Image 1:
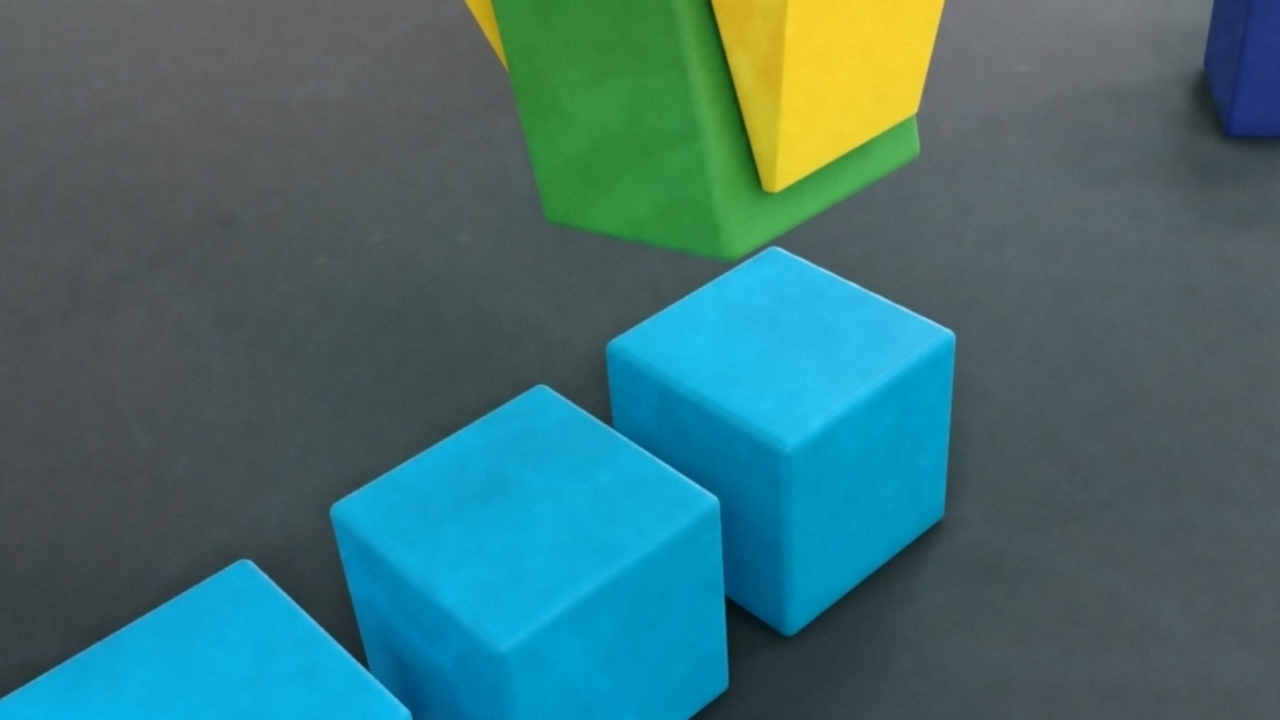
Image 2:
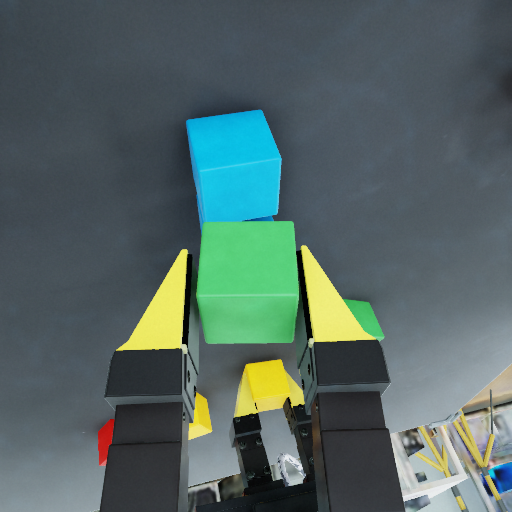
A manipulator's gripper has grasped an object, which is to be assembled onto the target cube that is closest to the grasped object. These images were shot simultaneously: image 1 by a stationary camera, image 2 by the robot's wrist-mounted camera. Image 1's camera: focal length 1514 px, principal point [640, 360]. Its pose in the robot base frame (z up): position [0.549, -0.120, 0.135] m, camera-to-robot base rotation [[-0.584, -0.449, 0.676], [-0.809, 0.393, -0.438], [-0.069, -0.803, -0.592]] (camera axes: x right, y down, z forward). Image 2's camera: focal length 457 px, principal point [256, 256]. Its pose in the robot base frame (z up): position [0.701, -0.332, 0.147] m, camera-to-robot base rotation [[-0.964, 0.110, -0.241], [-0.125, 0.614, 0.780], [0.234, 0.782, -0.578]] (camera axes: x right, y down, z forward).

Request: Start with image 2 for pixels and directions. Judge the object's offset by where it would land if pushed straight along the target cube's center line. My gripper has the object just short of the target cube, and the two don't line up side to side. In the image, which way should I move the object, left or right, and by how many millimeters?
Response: Right, 2.9 mm
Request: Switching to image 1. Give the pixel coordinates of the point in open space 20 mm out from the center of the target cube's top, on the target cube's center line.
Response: [776, 189]
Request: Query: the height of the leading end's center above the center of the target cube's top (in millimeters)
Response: 21.1
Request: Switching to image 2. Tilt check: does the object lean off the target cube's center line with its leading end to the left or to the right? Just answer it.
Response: right
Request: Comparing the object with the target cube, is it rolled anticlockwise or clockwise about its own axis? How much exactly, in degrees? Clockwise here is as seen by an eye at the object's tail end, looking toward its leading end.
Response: 1 degree anticlockwise
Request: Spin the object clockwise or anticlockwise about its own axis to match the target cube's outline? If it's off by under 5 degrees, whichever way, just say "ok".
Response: ok
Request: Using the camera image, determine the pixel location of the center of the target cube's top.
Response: [241, 195]
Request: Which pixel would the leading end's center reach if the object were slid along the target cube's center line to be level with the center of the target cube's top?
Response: [236, 205]
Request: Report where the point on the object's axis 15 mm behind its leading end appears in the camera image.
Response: [248, 283]
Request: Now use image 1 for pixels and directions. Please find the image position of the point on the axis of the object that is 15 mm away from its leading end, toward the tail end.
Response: [705, 60]
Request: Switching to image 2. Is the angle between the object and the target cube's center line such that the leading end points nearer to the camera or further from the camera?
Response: further
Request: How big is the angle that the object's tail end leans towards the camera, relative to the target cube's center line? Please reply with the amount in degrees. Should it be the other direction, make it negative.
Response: 4
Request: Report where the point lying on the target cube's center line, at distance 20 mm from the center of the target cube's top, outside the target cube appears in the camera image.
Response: [253, 236]
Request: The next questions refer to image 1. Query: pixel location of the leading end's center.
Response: [731, 192]
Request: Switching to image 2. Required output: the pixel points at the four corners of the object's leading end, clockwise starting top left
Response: [202, 220], [293, 219], [289, 272], [210, 273]
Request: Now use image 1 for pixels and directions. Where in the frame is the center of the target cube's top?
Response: [778, 336]
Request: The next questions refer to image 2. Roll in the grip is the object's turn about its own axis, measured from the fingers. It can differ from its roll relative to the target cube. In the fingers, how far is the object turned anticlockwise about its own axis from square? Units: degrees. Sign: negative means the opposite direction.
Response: 0
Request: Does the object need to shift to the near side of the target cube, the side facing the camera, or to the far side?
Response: near
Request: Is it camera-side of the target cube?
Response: No.
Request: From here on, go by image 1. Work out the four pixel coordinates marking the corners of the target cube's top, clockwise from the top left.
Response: [599, 342], [773, 240], [961, 330], [785, 452]
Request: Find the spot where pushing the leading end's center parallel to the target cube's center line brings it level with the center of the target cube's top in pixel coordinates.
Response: [737, 348]
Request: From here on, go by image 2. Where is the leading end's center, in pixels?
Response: [249, 248]
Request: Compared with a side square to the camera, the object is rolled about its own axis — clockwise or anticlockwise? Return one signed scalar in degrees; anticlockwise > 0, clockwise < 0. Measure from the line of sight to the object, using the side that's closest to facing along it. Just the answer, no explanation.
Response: 1
